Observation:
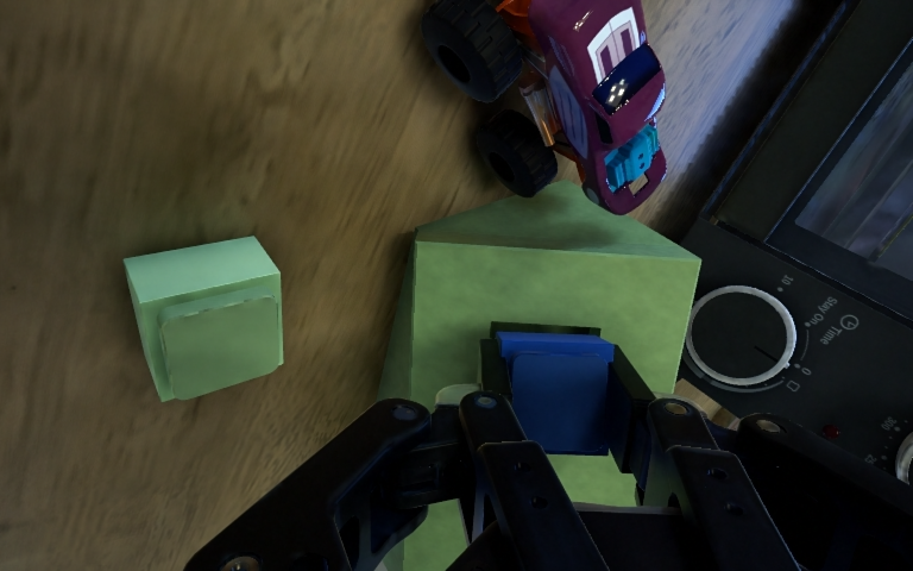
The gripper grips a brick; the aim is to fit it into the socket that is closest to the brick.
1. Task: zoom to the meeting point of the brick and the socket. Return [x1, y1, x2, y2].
[430, 270, 680, 520]
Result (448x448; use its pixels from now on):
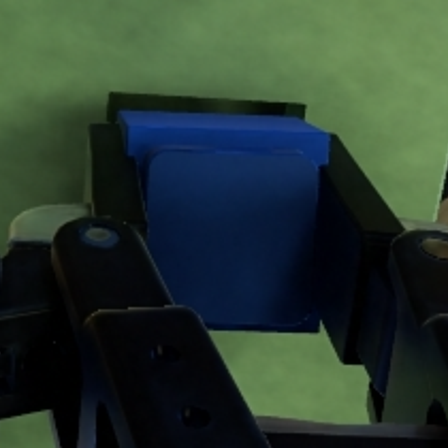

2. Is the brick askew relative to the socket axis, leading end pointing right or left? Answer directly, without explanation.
Left

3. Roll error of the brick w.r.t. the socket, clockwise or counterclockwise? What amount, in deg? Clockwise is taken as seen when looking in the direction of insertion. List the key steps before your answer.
Across its leading end, its midline runs from x=113, y=200 to x=292, y=206
Matched to the socket, that would run from x=113, y=197 to x=292, y=208
So it's rolled about 1° counterclockwise
Answer: 1 degree counterclockwise

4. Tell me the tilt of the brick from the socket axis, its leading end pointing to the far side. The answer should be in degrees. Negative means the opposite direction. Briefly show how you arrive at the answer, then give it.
If it were straight, the brick would be seen about 30° from end-on
It's seen about 16° from end-on
Its tail end leans 30 - 16 = 14° to the near side, so its leading end points to the far side
Answer: 14

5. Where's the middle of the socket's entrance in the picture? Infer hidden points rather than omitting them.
x=196, y=187

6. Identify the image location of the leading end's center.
x=202, y=203

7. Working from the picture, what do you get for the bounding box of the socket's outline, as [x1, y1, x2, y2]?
[92, 91, 306, 277]

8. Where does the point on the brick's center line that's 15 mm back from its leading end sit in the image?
x=219, y=223

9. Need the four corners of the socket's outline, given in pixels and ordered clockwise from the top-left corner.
x=108, y=91, x=306, y=103, x=278, y=277, x=92, y=266

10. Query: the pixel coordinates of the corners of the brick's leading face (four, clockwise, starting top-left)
x=116, y=109, x=296, y=116, x=287, y=295, x=109, y=289

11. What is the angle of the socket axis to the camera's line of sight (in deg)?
29

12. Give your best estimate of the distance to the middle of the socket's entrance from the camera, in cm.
18.1 cm

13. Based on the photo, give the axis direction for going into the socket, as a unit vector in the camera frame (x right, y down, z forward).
[0.00, -0.31, 0.95]

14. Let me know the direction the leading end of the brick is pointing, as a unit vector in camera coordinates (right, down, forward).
[-0.01, -0.04, 1.00]

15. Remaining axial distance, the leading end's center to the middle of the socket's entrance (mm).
6.3 mm

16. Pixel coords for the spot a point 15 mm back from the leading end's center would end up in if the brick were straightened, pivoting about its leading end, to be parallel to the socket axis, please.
x=216, y=247

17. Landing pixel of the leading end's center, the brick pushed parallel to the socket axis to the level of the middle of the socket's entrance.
x=197, y=186
